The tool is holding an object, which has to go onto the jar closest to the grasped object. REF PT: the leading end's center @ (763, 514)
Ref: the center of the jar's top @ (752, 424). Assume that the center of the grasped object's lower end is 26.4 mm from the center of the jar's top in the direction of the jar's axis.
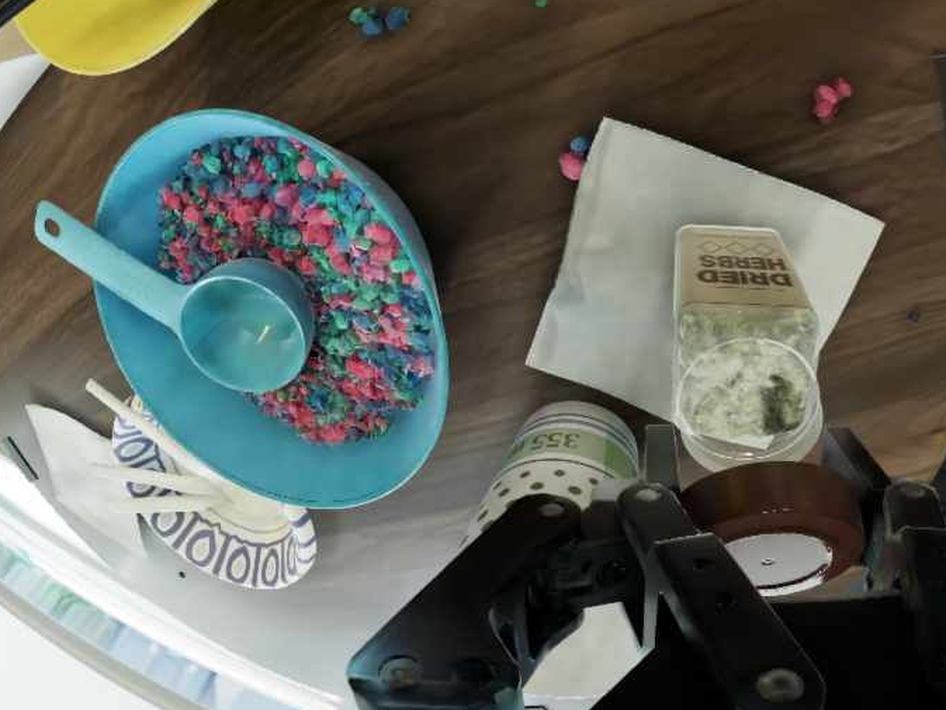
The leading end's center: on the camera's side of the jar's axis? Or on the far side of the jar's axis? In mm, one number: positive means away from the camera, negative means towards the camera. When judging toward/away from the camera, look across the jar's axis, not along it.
6.9
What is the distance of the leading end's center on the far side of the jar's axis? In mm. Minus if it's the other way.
6.9
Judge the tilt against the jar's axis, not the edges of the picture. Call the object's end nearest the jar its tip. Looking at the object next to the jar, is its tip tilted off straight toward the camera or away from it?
Its tip is tilted off toward the camera.
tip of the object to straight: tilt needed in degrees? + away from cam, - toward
+15.4°
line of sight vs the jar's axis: 36.8 deg
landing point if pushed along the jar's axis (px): (753, 445)
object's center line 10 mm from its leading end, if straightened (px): (767, 545)
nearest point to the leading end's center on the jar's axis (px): (762, 492)
